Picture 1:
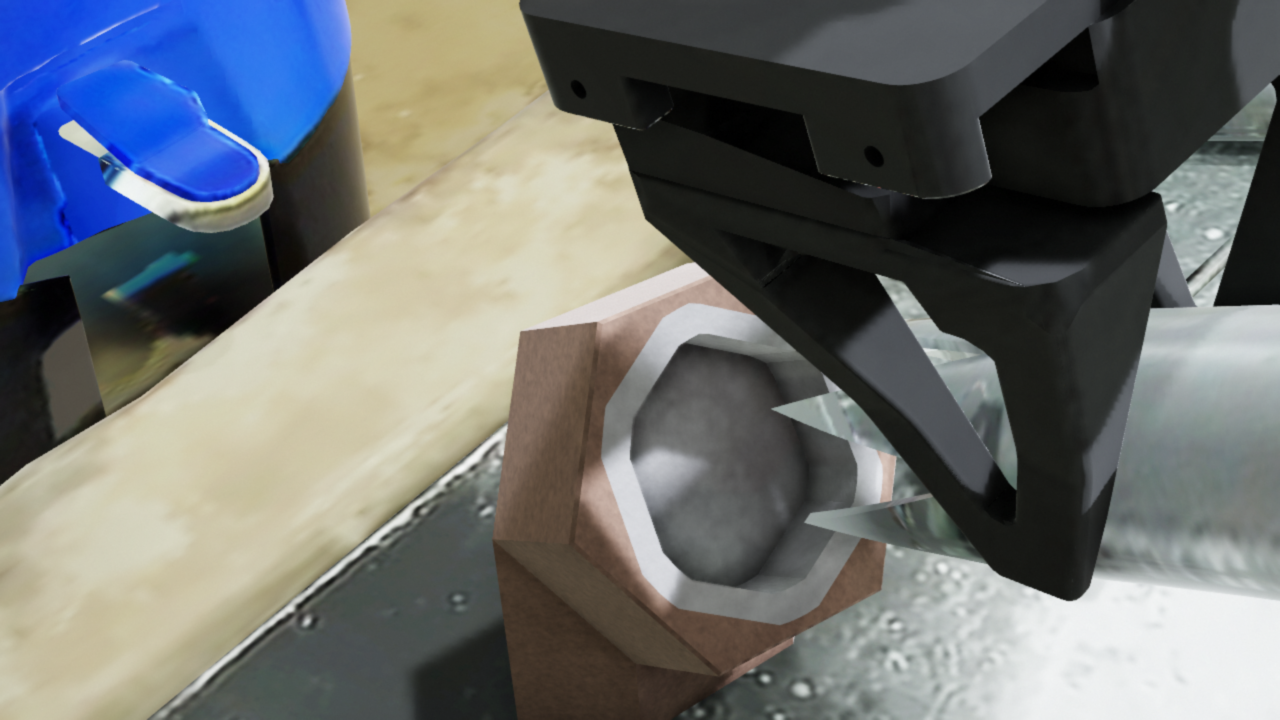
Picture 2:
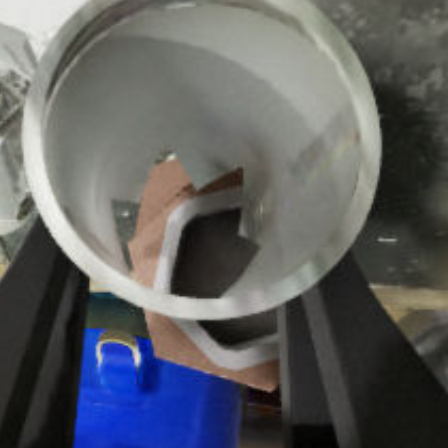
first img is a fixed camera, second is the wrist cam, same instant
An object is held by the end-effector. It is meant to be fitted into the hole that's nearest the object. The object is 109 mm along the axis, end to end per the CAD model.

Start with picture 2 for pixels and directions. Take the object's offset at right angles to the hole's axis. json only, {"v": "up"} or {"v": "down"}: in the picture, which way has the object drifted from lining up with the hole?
{"v": "up"}
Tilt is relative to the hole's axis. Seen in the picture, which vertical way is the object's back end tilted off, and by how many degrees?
Up, 4°
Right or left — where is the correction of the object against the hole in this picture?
Right
